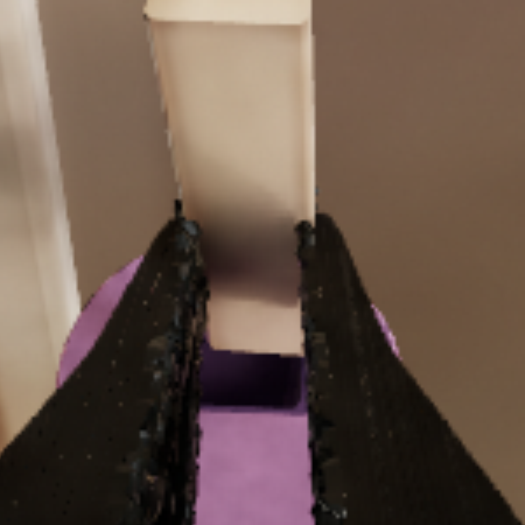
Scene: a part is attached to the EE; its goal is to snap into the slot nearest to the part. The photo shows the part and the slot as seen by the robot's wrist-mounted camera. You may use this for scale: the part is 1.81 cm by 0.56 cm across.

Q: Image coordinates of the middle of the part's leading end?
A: (263, 336)
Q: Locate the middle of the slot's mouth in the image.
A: (233, 374)
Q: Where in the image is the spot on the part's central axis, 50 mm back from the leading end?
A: (245, 164)
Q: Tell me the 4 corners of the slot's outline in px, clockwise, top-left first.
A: (167, 341), (301, 347), (302, 409), (162, 403)
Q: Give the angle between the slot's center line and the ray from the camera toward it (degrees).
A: 30°
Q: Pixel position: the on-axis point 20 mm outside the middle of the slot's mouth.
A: (240, 309)
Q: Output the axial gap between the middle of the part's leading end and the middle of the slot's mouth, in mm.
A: 11.7 mm
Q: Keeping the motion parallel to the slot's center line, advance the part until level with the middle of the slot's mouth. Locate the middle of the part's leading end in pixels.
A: (258, 373)
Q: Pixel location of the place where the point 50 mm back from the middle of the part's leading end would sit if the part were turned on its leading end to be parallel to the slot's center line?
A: (291, 132)
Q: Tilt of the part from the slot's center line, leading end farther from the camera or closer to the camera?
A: Farther
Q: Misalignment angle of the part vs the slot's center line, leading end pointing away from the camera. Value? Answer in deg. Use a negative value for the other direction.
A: 7
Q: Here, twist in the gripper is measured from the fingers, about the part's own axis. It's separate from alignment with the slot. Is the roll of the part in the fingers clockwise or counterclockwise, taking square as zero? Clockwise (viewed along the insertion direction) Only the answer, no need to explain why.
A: Clockwise
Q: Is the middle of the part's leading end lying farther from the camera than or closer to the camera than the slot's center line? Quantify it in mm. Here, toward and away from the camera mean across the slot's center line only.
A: Farther, 0.9 mm
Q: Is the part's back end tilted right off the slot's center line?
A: No
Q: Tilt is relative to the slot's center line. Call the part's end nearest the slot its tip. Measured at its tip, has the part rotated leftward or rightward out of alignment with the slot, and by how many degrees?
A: Rightward, 7°
